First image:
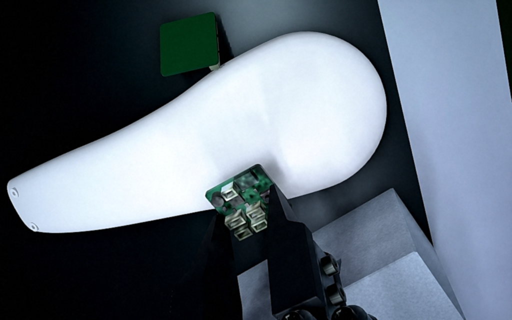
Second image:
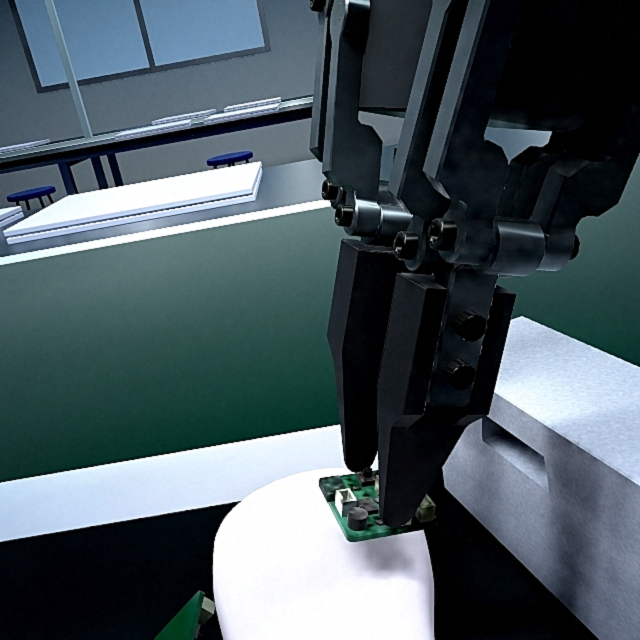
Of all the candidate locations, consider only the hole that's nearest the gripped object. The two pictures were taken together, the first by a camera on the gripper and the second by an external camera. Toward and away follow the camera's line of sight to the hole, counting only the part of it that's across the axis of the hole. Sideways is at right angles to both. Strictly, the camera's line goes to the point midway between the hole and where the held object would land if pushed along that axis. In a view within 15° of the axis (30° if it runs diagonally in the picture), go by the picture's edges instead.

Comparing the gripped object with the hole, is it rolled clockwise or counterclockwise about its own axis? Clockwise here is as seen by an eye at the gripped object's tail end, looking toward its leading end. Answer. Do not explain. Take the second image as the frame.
clockwise
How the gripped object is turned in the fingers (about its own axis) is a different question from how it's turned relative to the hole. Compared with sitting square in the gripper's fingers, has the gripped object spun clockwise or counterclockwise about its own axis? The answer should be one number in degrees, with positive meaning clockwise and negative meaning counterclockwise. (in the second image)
2
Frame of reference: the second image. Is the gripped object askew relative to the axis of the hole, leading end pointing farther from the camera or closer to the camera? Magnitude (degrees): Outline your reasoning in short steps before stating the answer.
If it were straight, the gripped object would be seen about 71° from end-on
It's seen about 66° from end-on
Its tail end leans 71 - 66 = 5° closer to the camera, so its leading end points farther from the camera
Final answer: 5 deg farther
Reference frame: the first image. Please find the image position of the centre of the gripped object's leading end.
(266, 225)
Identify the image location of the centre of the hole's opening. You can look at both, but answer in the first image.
(310, 282)
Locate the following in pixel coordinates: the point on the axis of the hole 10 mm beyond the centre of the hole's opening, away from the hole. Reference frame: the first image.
(295, 263)
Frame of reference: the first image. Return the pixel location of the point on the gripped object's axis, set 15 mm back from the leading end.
(243, 197)
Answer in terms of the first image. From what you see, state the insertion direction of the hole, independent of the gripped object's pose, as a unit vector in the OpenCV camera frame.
[0.58, 0.78, 0.22]
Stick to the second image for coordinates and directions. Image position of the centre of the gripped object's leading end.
(417, 488)
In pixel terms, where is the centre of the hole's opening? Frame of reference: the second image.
(512, 449)
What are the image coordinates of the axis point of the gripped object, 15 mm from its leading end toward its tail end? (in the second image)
(362, 496)
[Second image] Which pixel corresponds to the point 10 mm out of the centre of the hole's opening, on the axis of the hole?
(480, 461)
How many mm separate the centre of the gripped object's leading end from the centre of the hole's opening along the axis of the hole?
28.9 mm
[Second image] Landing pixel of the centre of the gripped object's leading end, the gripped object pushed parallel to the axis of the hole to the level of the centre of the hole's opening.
(512, 450)
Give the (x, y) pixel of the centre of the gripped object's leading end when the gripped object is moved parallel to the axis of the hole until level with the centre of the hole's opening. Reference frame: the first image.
(309, 282)
